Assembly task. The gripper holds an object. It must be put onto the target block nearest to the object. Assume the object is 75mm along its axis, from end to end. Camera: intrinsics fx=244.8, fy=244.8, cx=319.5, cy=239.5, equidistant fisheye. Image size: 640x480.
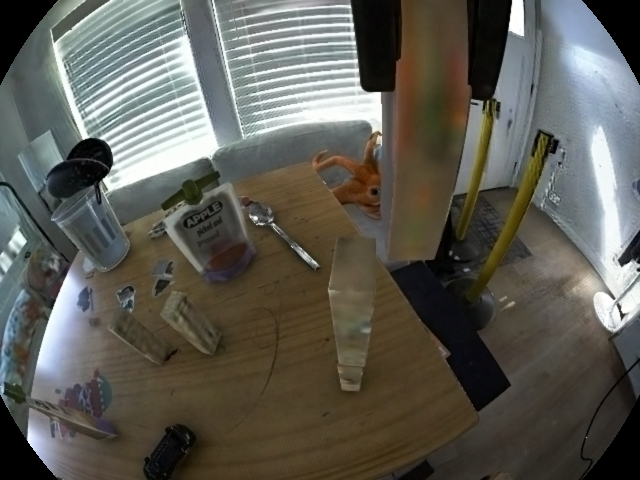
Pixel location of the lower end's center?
(405, 231)

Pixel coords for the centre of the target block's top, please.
(354, 261)

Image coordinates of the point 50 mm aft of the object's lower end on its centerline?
(420, 70)

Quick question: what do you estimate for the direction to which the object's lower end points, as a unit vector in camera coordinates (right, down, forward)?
[0.12, 0.70, 0.71]

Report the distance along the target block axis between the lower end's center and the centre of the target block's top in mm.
8.8 mm

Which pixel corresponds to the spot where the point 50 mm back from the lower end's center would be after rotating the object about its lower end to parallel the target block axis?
(416, 69)

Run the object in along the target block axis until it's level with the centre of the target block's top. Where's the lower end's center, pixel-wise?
(402, 250)

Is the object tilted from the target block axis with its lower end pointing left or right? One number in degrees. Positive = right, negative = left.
-1

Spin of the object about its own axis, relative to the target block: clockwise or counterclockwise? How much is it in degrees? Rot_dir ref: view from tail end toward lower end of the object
Counterclockwise, 3°

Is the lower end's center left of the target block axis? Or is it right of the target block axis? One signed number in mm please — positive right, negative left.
16.5

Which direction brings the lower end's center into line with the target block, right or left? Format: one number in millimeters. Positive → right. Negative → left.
-16.5

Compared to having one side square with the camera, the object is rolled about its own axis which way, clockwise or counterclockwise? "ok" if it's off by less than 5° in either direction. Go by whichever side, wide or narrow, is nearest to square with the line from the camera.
Counterclockwise

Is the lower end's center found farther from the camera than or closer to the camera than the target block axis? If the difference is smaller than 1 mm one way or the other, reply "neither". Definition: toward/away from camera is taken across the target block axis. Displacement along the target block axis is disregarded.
Farther

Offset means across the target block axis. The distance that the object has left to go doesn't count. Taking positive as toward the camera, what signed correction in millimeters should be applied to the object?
+6.7 mm

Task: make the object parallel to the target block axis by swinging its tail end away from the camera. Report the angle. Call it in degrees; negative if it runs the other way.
2

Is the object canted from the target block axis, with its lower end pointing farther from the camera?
Yes
